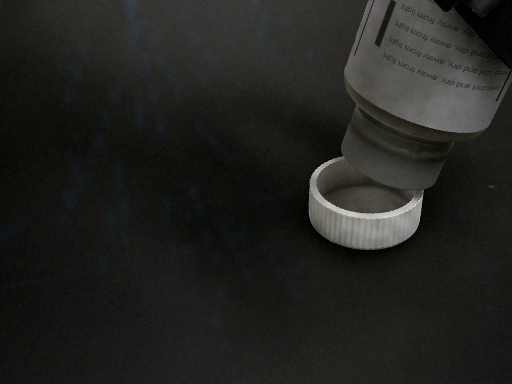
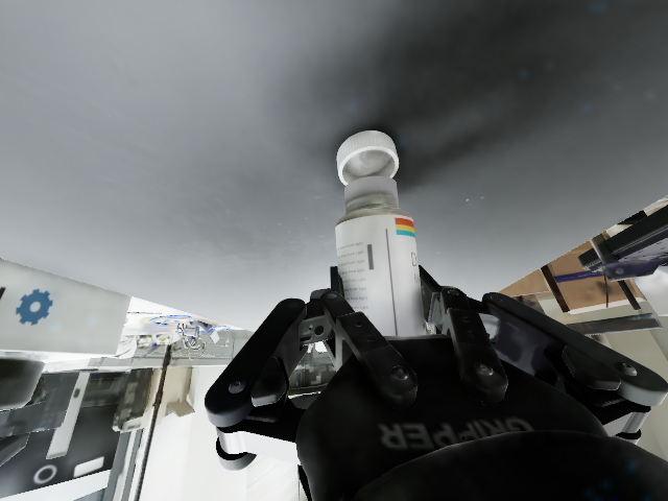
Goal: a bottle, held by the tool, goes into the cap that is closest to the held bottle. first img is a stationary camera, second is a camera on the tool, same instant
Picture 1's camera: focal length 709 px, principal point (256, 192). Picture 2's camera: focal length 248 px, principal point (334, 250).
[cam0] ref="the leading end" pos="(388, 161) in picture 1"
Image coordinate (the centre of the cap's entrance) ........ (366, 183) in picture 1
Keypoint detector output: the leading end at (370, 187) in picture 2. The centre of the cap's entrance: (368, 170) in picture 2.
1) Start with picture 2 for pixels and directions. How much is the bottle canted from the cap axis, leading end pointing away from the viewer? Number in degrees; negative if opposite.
-15
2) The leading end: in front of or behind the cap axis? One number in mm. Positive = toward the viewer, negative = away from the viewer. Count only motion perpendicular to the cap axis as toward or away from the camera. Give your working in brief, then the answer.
Picture 2: leading end at (370, 187), cap at (368, 170)
Picture 1: leading end at (388, 161), cap at (366, 183)
Let g be the gap along the axis, d the offset away from picture 2's camera, and s the offset to the right in picture 2
s ≈ -1.0 mm
In picture 2 it looks 11.0 mm out along the axis: 0.74 g + 0.67 d = 11.0
In picture 1 it looks 7.1 mm across the axis (right is positive): 0.82 d - 0.57 s = 7.1
Solving: g = 7.7 mm, d = 8.0 mm
=> -8.0
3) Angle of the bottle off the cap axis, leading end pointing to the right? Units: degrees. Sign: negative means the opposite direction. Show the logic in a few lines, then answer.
Leading end at (370, 187)
50 mm back along its center line: (376, 261)
If it were straight, that would be at (382, 254)
The difference has a component of 7.2 px to the left
At about 1.65 px/mm, that's 7.2 / 1.65 = 4.4 mm
Its back end leans asin(4.4 / 50) = 5° that way, so its leading end points to the right
=> 5
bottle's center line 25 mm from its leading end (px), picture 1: (415, 97)
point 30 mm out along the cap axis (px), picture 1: (371, 108)
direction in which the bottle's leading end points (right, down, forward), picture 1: [-0.25, 0.81, 0.53]
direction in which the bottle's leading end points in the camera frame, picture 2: [-0.06, -0.98, 0.16]
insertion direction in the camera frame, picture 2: [-0.08, -0.90, 0.43]
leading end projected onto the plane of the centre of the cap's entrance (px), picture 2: (368, 179)
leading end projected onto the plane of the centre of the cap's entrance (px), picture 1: (386, 179)
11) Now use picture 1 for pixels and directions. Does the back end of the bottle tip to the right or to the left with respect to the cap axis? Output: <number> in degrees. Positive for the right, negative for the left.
15
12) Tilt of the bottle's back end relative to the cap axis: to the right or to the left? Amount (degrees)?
right, 15 degrees
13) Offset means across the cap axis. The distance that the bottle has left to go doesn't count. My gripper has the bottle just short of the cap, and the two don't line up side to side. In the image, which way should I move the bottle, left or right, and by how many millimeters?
Left, 7.1 mm
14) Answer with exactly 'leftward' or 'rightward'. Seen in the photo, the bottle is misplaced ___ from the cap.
rightward
